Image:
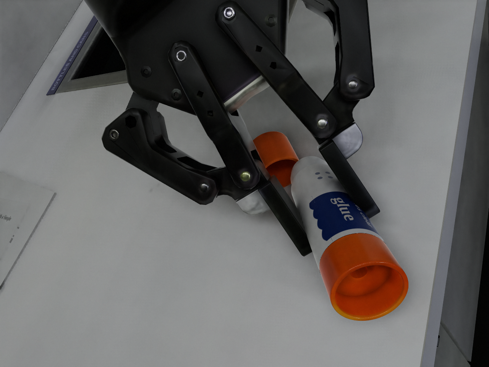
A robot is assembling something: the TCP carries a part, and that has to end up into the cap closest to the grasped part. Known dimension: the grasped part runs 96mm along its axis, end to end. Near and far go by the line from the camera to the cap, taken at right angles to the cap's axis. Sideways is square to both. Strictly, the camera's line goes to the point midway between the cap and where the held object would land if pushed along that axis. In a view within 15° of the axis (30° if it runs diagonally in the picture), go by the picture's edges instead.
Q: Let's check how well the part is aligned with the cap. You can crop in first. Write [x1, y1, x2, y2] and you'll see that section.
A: [210, 110, 430, 330]
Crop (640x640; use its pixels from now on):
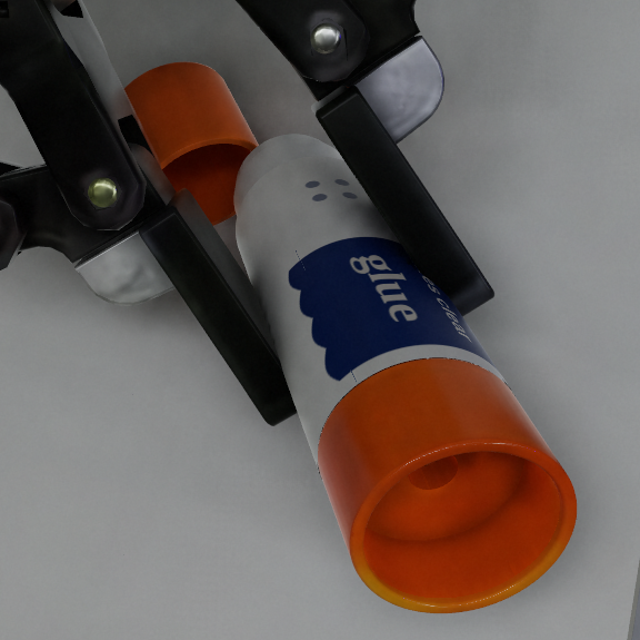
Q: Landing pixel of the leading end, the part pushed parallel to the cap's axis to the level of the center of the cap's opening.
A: [275, 158]
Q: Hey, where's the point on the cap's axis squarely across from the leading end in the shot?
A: [215, 212]
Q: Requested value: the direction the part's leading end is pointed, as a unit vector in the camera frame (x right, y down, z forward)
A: [-0.06, -0.45, 0.89]
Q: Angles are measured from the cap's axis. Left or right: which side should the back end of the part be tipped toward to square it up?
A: Right
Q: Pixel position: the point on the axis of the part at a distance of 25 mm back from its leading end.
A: [319, 244]
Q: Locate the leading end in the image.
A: [288, 183]
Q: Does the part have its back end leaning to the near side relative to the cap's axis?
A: yes
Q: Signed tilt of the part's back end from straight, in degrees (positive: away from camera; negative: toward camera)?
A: -25°
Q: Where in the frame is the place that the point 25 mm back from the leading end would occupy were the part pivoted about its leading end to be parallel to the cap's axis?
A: [340, 281]
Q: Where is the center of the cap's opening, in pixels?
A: [203, 187]
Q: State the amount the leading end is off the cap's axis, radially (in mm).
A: 15.5
